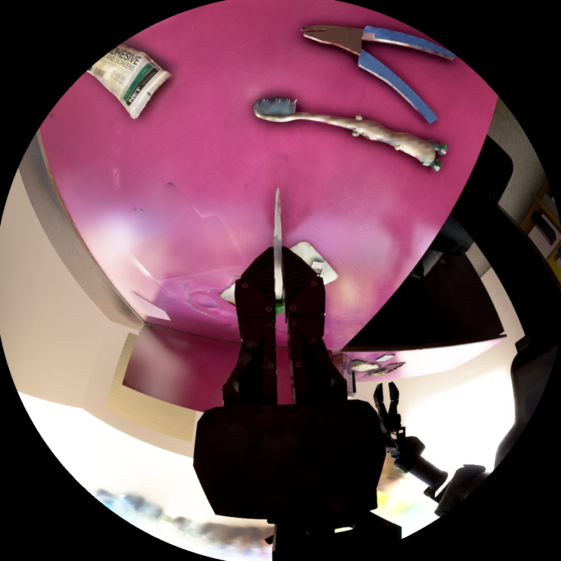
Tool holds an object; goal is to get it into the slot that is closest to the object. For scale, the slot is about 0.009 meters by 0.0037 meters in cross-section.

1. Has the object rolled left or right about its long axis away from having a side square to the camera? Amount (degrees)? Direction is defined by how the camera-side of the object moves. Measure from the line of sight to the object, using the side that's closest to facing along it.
Can't tell exactly from this view: somewhere between 34 deg left and 11 deg right. I'd look again from closer, or from another side.
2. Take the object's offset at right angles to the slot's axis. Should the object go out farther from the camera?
No
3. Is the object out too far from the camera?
Yes
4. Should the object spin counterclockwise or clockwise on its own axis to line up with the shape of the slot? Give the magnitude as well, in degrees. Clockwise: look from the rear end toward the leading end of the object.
Unclear from this view: somewhere between 36 deg clockwise and 9 deg counterclockwise. I'd look again from closer, or from another side.
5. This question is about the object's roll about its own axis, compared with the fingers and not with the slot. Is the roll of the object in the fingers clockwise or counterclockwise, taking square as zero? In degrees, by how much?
Unclear from this view: somewhere between 30 deg clockwise and 14 deg counterclockwise. I'd look again from closer, or from another side.
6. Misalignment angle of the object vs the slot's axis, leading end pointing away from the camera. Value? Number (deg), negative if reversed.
0
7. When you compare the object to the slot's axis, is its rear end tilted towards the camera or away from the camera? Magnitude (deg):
0 deg
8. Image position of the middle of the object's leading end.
(278, 298)
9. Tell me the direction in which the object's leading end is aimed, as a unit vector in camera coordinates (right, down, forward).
[-0.01, 0.64, 0.77]
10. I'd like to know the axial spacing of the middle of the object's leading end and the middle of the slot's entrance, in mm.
1 mm
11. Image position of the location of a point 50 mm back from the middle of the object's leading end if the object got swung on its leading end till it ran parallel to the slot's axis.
(278, 270)
